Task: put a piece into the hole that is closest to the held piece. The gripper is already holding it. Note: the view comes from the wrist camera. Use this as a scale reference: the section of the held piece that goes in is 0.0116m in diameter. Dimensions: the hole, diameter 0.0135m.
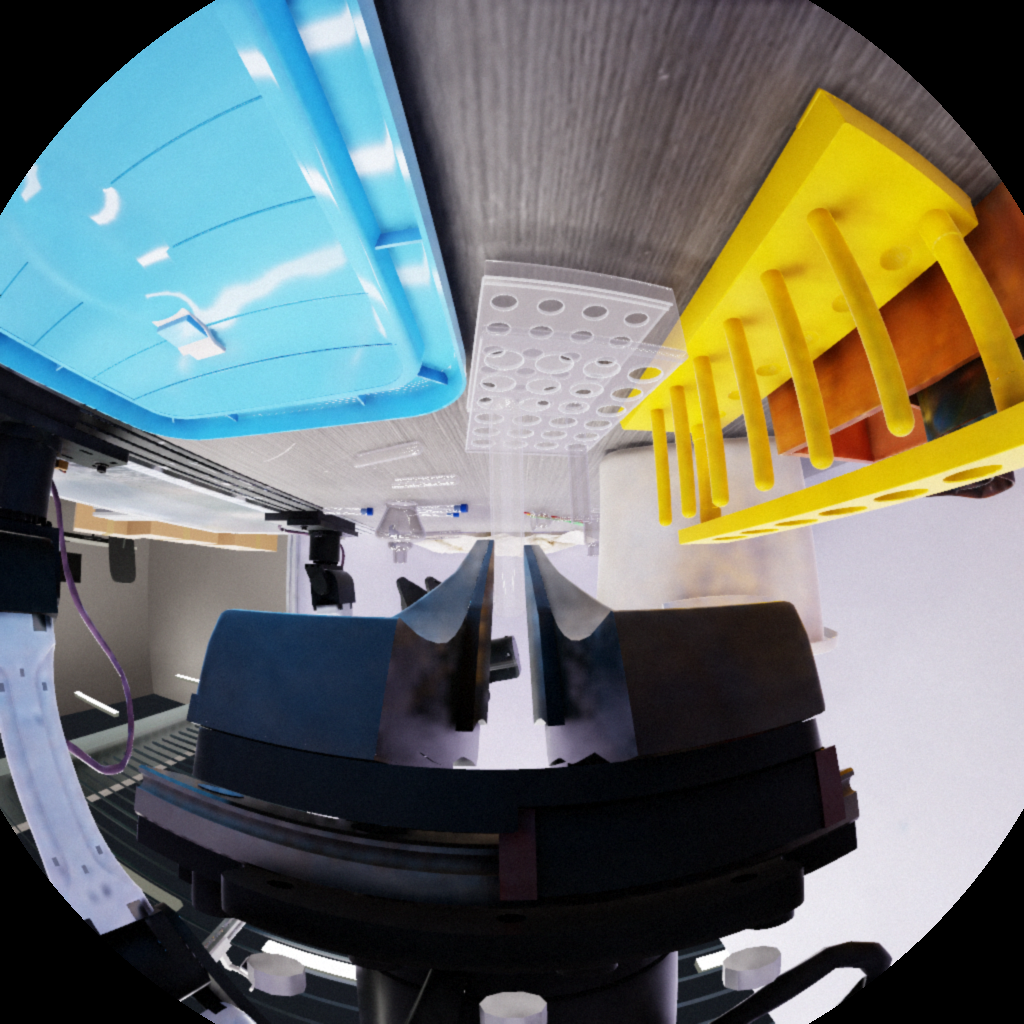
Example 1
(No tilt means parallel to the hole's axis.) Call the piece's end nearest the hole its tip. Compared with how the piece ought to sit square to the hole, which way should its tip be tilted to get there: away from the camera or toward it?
Away from the camera
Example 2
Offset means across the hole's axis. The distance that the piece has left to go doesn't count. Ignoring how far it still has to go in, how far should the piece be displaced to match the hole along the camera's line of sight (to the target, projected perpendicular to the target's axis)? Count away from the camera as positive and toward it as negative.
-1.7 mm
